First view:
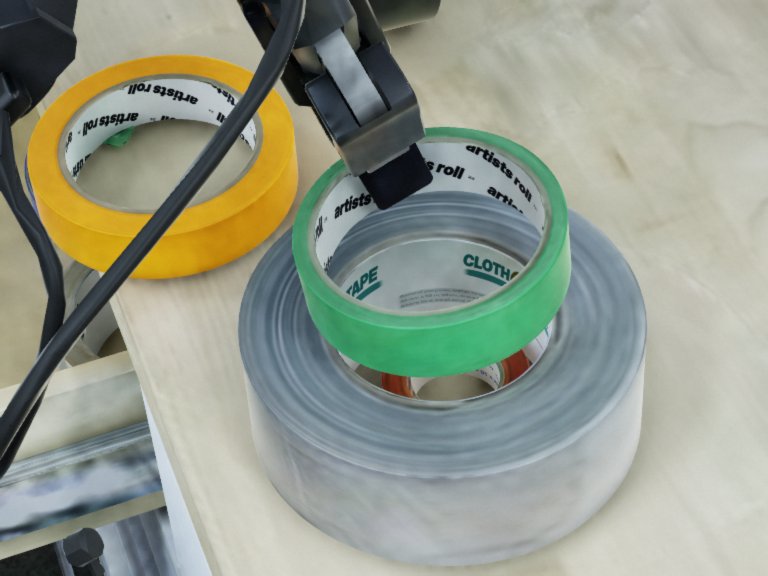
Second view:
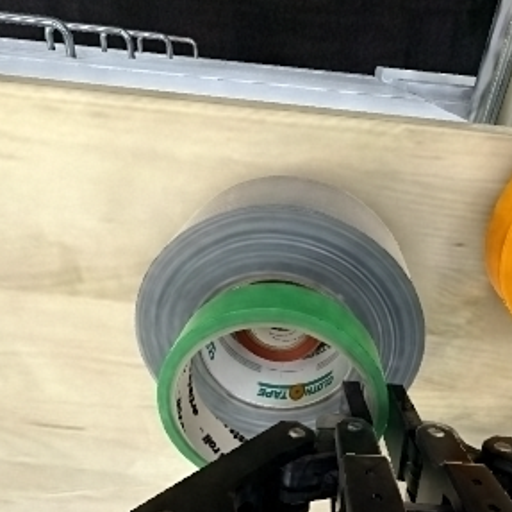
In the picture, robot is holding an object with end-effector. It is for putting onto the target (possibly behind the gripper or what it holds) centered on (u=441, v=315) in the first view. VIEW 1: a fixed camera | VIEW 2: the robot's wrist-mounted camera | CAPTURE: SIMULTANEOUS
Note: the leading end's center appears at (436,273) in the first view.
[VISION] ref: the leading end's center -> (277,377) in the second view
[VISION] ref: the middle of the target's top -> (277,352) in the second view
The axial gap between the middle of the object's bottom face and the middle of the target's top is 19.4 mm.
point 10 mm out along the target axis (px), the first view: (440,295)
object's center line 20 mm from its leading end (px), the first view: (429,232)
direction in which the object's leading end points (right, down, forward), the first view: [0.14, 0.66, 0.74]
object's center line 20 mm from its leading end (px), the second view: (272,406)
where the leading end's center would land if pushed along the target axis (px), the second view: (281,352)
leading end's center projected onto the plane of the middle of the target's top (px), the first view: (437,311)
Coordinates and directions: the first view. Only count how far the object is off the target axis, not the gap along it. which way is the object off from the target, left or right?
left
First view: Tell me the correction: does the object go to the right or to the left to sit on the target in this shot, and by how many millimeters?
To the right, 1.1 millimeters
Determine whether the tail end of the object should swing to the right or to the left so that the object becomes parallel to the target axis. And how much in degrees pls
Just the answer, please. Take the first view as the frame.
right, 5°
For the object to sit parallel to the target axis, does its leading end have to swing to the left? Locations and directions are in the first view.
yes
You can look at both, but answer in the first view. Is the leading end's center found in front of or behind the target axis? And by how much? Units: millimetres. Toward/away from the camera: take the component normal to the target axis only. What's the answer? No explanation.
behind, 1.7 mm
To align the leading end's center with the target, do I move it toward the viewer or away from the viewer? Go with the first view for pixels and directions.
toward
